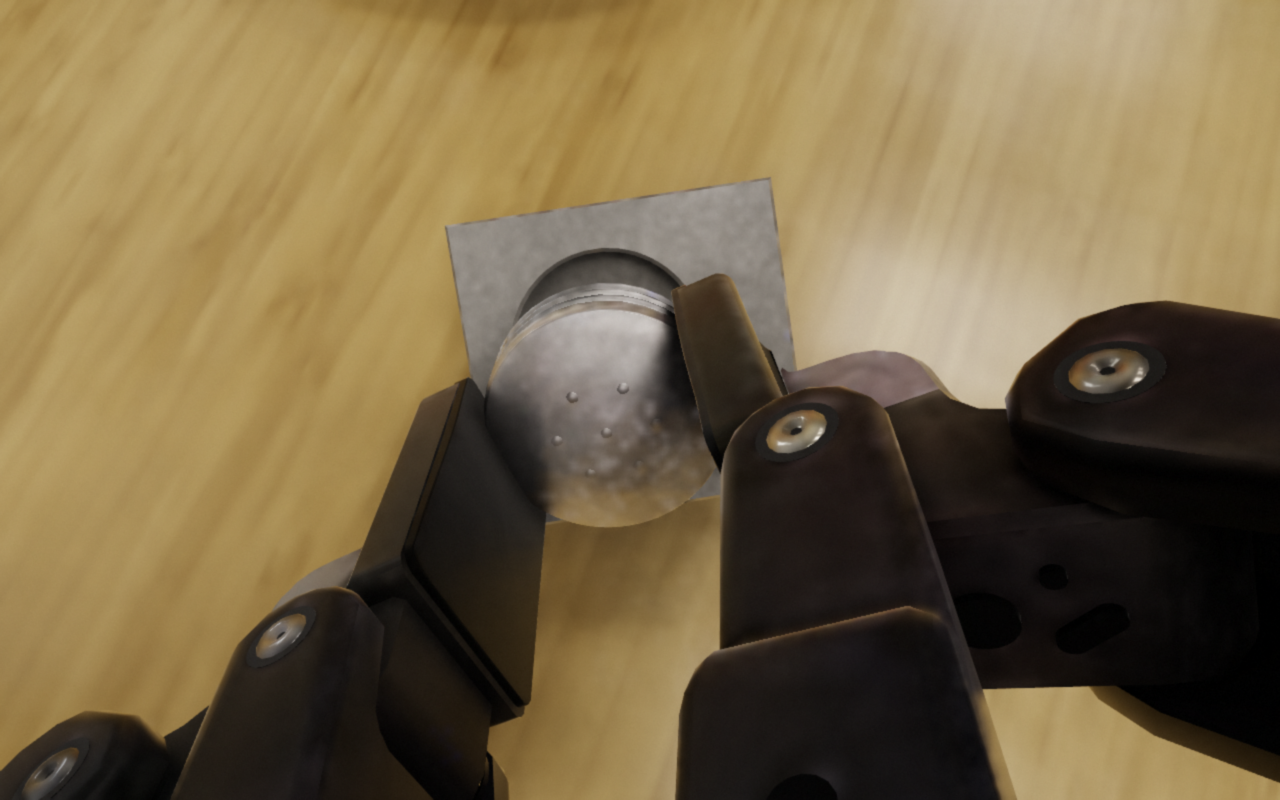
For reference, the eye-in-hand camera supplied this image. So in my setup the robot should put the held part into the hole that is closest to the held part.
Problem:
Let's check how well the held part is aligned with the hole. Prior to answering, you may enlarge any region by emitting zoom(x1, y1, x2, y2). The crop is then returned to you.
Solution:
zoom(400, 140, 870, 610)
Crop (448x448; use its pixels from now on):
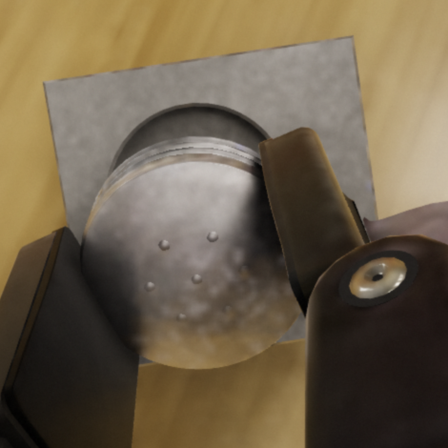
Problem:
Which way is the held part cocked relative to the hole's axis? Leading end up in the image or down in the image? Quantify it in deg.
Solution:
Up, 20 degrees
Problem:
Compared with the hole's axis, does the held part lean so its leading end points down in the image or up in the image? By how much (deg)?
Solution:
Up, 20 degrees
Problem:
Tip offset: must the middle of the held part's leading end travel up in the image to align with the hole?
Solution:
Yes
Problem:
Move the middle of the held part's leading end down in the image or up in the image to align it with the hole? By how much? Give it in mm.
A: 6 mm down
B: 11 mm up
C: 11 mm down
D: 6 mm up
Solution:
D
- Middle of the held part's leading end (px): x=198, y=243
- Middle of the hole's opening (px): x=199, y=198
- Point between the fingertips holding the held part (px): x=192, y=240
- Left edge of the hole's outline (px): x=104, y=198
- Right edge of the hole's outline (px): x=293, y=198
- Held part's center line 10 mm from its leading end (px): x=197, y=276
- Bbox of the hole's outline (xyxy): [105, 102, 292, 291]
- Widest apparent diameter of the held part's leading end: 221 px
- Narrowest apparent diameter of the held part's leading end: 201 px
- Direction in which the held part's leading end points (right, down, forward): [-0.02, -0.42, 0.91]
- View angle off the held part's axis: 25 degrees
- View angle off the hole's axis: 1 degree
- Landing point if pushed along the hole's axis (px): x=197, y=230
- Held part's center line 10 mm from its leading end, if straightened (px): x=198, y=249
